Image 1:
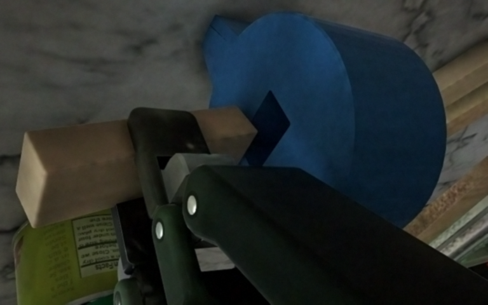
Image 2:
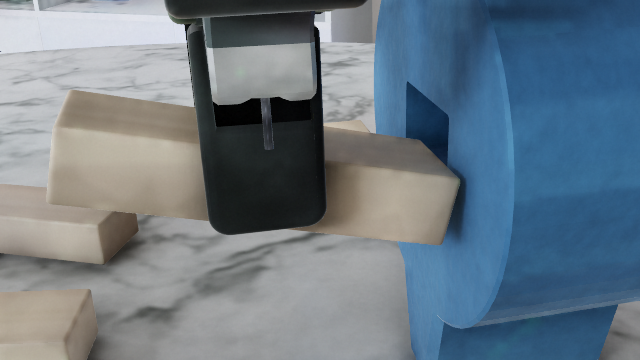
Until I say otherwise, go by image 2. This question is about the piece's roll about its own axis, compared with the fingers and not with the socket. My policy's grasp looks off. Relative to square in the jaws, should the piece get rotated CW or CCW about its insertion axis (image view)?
CW
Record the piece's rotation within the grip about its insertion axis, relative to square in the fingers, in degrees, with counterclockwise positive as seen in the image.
+2°
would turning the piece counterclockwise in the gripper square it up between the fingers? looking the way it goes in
no
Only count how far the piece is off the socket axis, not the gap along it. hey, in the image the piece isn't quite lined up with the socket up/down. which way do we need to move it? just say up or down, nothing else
up
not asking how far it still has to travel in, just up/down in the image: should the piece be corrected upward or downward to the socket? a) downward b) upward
b
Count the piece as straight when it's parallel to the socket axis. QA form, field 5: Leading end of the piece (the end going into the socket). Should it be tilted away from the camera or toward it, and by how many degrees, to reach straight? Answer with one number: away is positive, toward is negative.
-5°
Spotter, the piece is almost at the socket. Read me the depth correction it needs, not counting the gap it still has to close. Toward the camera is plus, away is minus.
-8.2 mm
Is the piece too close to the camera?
Yes.
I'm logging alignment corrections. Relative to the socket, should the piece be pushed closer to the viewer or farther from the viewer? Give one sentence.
It should be pushed farther from the viewer.
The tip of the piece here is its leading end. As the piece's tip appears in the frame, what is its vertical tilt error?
Tip tilted down
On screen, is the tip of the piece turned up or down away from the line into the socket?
down
